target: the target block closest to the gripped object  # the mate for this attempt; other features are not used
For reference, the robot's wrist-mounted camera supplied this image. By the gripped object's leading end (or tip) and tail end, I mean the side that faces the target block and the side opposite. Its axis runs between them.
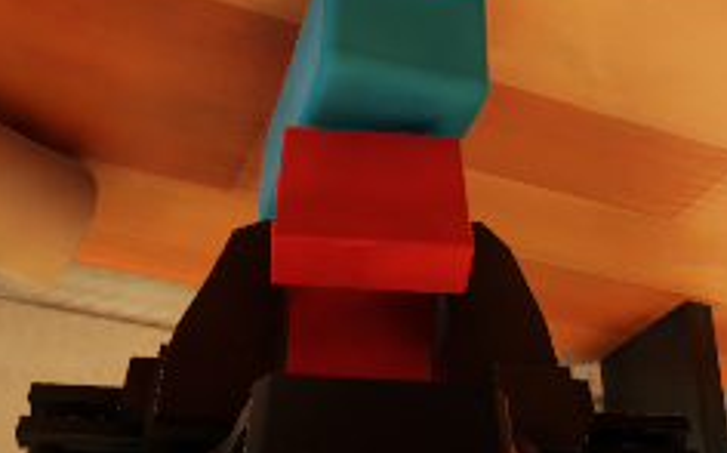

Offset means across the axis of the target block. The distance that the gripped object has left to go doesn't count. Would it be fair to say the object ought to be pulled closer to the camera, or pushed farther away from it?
pulled
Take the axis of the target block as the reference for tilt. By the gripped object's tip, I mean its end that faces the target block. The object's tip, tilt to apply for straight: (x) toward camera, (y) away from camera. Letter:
x
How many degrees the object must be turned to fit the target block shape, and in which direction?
12.4° clockwise
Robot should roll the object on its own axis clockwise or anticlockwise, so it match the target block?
clockwise
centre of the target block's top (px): [359, 183]
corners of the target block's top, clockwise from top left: [324, 64], [492, 99], [385, 270], [255, 250]
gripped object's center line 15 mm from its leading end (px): [360, 321]
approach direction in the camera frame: [0.00, -0.87, 0.49]
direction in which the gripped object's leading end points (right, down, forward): [-0.01, -0.68, 0.73]
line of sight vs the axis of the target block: 54.9°
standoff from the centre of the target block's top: 14 mm
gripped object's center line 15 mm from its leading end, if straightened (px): [359, 337]
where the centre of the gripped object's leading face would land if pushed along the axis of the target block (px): [361, 201]
